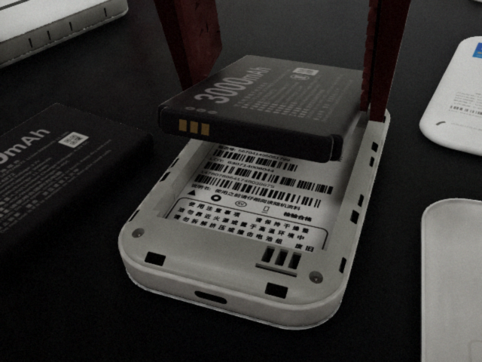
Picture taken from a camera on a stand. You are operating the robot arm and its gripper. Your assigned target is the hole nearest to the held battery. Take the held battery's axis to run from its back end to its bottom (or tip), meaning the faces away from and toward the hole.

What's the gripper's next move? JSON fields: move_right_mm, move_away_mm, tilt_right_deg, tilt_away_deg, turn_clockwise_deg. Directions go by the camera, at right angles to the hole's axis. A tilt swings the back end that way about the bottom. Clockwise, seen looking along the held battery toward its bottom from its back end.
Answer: {"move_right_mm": -1.2, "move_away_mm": -4.7, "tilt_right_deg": -4, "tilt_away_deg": -13, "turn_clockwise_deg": 0}
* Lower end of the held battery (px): (280, 108)
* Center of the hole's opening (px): (274, 156)
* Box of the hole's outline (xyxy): [146, 88, 373, 258]
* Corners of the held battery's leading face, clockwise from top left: (151, 131), (244, 71), (374, 91), (337, 167)
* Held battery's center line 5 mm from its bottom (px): (281, 92)
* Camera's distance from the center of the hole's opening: 17.2 cm
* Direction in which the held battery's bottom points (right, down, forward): [-0.07, 0.90, 0.42]
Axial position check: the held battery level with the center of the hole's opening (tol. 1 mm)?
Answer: No
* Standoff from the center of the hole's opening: 14.6 mm
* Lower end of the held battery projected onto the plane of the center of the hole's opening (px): (278, 148)
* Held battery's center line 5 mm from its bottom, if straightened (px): (280, 93)
